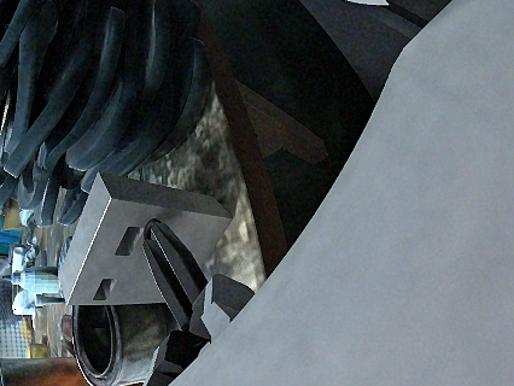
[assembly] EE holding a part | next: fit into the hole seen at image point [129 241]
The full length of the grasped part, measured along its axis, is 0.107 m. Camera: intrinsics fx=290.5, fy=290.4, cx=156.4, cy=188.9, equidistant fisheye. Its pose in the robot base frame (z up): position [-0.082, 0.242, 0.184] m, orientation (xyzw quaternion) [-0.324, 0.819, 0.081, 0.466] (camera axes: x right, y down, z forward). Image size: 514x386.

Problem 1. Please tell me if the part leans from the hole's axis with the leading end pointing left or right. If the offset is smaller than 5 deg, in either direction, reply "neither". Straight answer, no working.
neither
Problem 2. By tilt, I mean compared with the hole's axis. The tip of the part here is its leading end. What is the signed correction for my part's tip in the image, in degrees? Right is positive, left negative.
-2°
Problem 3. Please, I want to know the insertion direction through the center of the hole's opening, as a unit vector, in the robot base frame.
[1.00, 0.09, 0.00]
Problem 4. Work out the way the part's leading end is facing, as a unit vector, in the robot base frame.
[0.99, 0.11, -0.06]
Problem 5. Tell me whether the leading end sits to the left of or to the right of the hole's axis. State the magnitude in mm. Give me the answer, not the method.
14 mm right
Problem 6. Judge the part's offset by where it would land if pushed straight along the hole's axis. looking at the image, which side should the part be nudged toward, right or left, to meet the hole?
left
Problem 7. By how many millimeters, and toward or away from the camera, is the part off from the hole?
7 mm toward the camera.
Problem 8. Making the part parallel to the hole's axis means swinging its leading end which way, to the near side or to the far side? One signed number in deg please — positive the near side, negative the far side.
3
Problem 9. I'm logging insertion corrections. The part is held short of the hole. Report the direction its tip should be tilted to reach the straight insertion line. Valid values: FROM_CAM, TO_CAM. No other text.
TO_CAM
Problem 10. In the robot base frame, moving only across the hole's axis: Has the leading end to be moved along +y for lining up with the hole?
yes
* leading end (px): [147, 223]
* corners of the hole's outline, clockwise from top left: [128, 225], [144, 227], [130, 256], [114, 255]
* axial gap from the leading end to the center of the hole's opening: 2 mm
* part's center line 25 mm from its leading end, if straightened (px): [167, 256]
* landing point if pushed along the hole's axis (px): [146, 221]
